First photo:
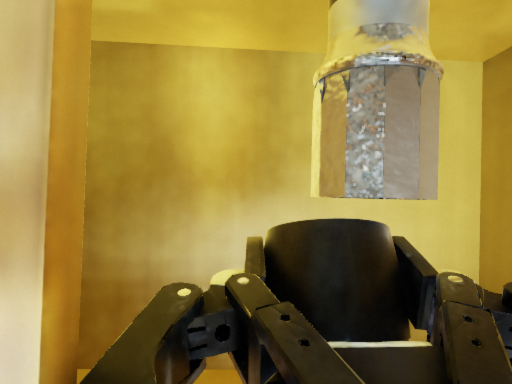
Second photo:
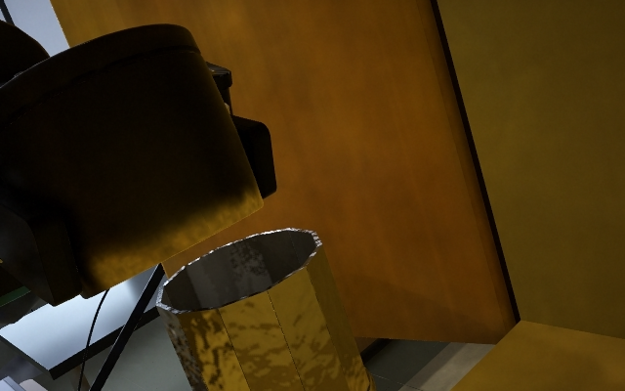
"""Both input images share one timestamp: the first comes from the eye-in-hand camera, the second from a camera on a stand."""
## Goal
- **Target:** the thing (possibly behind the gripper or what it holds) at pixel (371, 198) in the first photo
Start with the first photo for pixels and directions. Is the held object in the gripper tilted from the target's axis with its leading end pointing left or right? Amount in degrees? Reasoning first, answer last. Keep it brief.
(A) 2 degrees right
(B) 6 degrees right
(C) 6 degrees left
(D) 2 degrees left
Leading end at (326, 230)
30 mm back along its center line: (330, 304)
If it were straight, that would be at (324, 301)
The difference has a component of 7.2 px right
At about 2.47 px/mm, that's 7.2 / 2.47 = 2.9 mm
Its rear end leans asin(2.9 / 30) = 6° that way, so its leading end points left
Final answer: C

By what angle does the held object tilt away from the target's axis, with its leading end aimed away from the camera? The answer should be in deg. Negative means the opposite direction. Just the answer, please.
14

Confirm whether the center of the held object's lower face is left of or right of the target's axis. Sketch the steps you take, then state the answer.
Leading end at (326, 230), target at (371, 198)
Gap along the axis ≈ 14.1 mm
Pushed straight on, it lands at (327, 197)
Its miss has a component of 44.7 px left
Scale that way ≈ 2.45 px/mm
Offset = 44.7 / 2.45 = 18.2 mm
Final answer: Left

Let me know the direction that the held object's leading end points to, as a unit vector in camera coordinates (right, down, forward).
[-0.01, -0.96, 0.28]

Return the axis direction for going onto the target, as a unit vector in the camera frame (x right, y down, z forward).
[0.03, -1.00, 0.02]

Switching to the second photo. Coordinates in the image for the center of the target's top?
(239, 266)

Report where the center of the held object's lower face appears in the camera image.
(177, 252)

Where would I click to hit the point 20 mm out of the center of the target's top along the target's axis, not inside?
(214, 202)

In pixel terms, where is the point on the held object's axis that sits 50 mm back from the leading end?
(88, 78)

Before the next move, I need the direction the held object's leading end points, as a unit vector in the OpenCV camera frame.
[0.45, 0.89, 0.04]

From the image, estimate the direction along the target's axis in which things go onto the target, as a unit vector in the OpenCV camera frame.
[0.31, 0.91, 0.27]

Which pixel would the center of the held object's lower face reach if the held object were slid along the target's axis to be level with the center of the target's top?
(197, 299)

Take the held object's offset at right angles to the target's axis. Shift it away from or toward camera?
Away

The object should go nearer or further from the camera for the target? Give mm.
Further, 12.0 mm.
